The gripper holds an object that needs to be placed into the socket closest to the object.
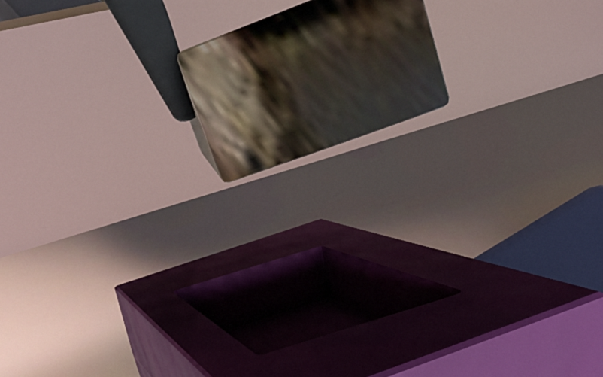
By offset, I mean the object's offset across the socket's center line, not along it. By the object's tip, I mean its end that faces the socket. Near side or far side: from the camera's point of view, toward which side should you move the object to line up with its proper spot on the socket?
Far side
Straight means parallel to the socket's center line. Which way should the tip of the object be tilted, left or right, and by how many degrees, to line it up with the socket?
Left, 5.6 degrees
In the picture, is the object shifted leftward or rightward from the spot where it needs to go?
It's shifted rightward.
